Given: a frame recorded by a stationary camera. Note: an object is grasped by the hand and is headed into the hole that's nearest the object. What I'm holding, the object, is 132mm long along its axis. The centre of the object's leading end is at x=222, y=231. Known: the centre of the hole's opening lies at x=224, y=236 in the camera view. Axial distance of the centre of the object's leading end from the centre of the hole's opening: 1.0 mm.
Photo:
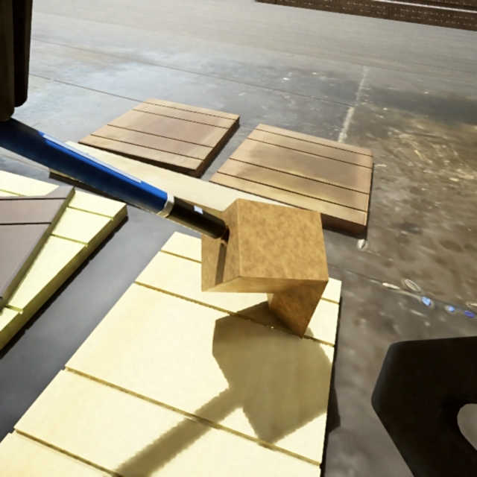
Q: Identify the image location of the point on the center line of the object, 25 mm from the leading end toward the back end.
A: x=163, y=204
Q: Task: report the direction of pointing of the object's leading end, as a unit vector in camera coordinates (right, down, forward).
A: [0.77, 0.35, 0.54]
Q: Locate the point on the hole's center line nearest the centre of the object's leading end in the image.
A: x=222, y=235
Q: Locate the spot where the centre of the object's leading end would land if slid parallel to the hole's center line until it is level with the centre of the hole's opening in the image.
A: x=225, y=231
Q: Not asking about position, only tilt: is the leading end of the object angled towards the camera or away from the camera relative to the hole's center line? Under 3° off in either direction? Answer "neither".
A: Away
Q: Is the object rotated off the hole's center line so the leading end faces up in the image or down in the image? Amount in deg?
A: 16° down
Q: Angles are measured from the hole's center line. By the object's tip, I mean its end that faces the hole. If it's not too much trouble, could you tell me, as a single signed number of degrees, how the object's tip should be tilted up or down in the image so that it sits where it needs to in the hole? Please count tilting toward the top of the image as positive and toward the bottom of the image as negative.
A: +16°
